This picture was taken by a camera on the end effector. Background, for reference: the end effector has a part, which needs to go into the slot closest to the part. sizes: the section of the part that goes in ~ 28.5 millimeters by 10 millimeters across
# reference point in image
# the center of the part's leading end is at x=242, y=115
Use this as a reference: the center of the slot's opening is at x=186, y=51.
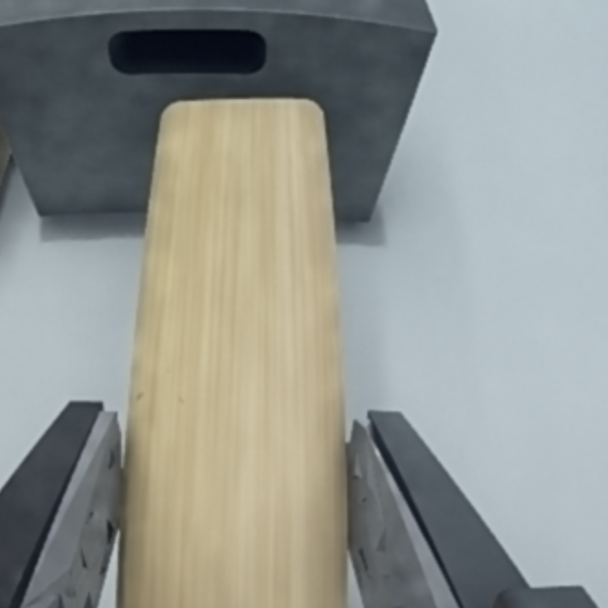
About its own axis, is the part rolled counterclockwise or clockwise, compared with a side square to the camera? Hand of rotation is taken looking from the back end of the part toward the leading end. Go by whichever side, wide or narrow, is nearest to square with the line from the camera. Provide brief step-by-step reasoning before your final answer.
Across its leading end, its midline runs from x=164, y=119 to x=321, y=116
Square to the camera, that would run from x=163, y=116 to x=321, y=119
So it's rolled about 3° counterclockwise
Final answer: Counterclockwise

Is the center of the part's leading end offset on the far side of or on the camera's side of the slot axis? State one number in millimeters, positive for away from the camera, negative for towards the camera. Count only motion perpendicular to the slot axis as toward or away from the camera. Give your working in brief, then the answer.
Leading end at x=242, y=115, slot at x=186, y=51
Gap along the axis ≈ 13.9 mm
Pushed straight in, it lands at x=243, y=71
Its miss has a component of 16.0 px away from the camera
Scale that way ≈ 3.91 px/mm
Offset = 16.0 / 3.91 = 4.1 mm
Final answer: 4.1

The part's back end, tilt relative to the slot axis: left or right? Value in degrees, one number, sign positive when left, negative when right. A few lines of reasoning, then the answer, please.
Leading end at x=242, y=115
50 mm back along its center line: x=237, y=362
If it were straight, that would be at x=235, y=363
The difference has a component of 1.6 px right
At about 7.3 px/mm, that's 1.6 / 7.3 = 0.2 mm
Its back end leans asin(0.2 / 50) = 0° that way
Final answer: 0

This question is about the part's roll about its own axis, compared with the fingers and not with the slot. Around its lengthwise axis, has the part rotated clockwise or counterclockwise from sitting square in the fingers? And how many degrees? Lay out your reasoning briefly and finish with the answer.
Across its leading end, its midline runs from x=164, y=119 to x=321, y=116
Square in the fingers, that would run from x=163, y=114 to x=320, y=121
So it's rolled about 5° counterclockwise
Final answer: 5 degrees counterclockwise

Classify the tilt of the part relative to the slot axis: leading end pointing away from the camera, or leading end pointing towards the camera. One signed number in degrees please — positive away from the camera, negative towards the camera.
1

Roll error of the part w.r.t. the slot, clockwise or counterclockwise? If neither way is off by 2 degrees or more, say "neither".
Counterclockwise
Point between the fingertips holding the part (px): x=233, y=464
